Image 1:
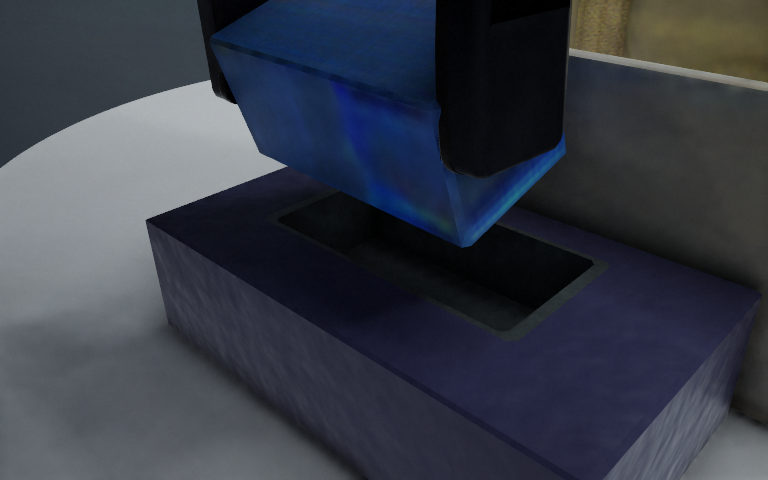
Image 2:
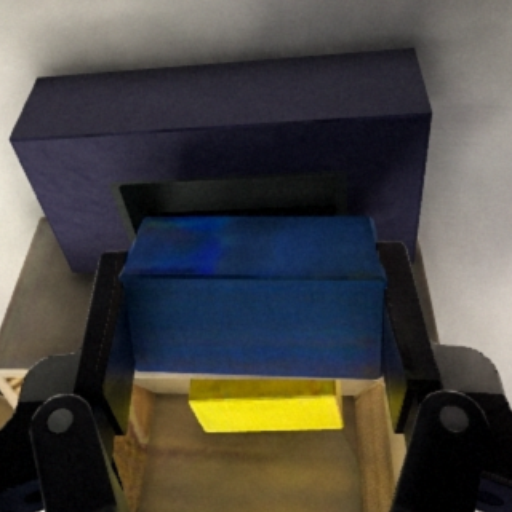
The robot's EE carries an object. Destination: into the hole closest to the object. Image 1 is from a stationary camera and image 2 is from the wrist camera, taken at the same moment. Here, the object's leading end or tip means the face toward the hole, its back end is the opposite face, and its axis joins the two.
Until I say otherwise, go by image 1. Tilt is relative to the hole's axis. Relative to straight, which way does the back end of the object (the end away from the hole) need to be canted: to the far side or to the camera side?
Far side
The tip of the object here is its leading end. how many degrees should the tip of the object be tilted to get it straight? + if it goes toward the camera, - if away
+13.7°
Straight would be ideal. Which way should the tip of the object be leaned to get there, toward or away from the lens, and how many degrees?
Toward the lens, 13.7°
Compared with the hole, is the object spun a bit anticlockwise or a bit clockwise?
clockwise
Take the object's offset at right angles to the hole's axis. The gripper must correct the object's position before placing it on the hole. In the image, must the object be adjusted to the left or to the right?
To the right
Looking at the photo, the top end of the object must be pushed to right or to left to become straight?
right
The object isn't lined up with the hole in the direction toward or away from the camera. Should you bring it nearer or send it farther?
Nearer
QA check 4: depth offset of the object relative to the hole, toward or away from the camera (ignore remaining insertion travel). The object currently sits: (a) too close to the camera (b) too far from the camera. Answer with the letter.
b
